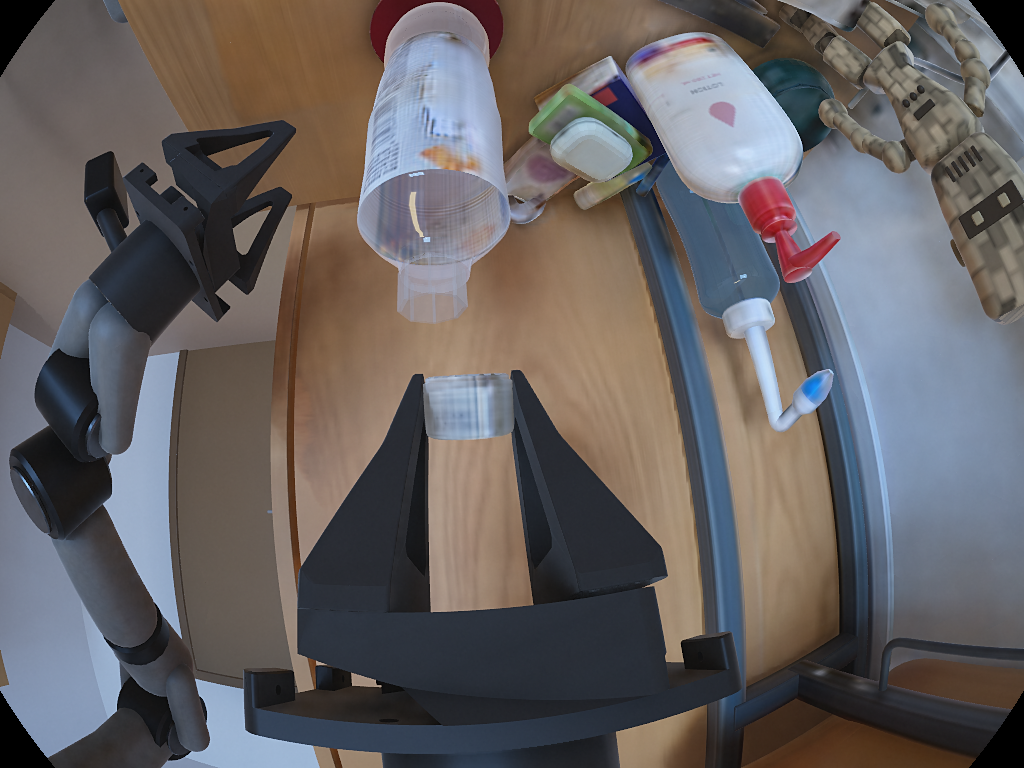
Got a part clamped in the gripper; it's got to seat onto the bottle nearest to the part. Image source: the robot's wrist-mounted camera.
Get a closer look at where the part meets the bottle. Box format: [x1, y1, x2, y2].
[310, 210, 570, 470]
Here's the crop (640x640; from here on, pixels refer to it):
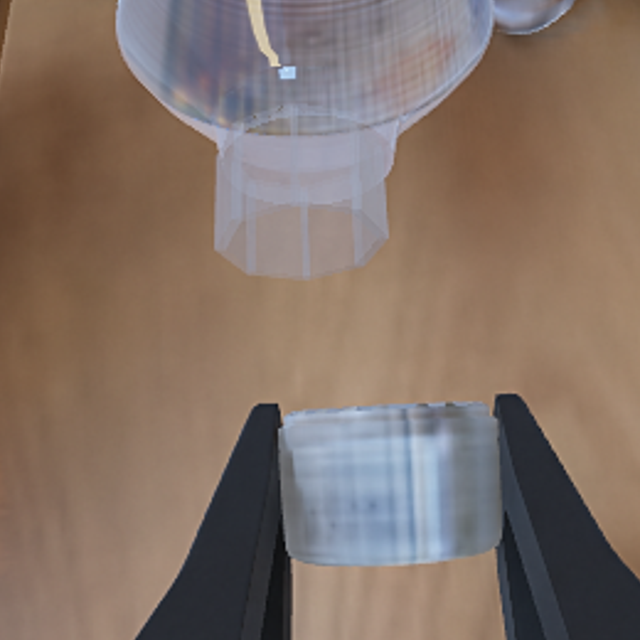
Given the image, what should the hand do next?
Swing the part's back end 16° to the near side, pivoting on its leading end. Move the part 10.3 mm left and 1.4 mm to the near side. Then slide it straight on.
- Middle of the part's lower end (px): [386, 407]
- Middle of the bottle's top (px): [301, 243]
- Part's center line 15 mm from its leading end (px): [392, 520]
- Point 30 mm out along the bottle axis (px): [310, 453]
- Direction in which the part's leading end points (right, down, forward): [-0.05, -1.00, 0.00]
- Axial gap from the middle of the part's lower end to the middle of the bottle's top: 24.0 mm
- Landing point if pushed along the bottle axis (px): [375, 244]
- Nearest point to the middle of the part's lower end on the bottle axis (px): [307, 408]
